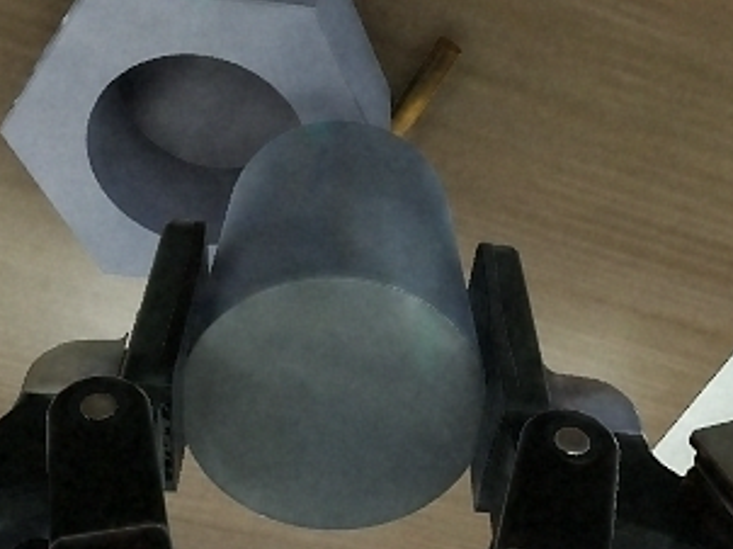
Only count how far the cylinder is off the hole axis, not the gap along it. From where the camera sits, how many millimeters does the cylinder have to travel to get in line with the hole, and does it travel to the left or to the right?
30 mm, to the left
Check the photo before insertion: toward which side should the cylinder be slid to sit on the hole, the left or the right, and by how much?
The left, 30 mm
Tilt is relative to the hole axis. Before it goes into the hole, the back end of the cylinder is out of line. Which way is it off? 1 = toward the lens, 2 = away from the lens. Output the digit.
1
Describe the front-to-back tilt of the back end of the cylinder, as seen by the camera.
Leaning toward the camera
